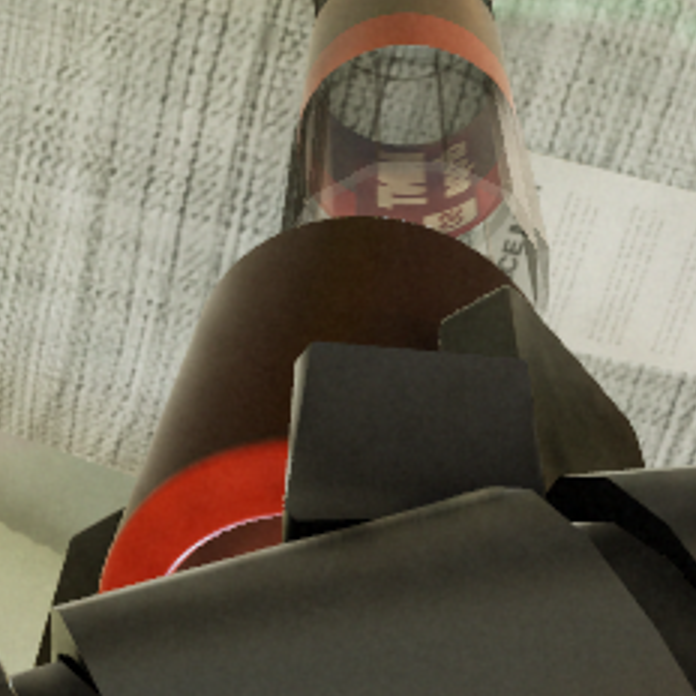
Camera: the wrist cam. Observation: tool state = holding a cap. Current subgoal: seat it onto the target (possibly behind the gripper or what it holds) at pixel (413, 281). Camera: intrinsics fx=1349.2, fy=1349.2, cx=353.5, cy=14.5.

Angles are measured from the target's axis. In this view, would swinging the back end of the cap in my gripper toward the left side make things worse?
Yes
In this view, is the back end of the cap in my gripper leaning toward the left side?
Yes
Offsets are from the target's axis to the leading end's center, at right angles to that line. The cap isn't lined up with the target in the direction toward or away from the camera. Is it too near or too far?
Too near
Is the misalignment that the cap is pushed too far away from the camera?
No
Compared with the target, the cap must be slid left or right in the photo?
Right
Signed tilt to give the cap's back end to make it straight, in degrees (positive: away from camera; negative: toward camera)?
+3°
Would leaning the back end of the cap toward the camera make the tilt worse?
Yes
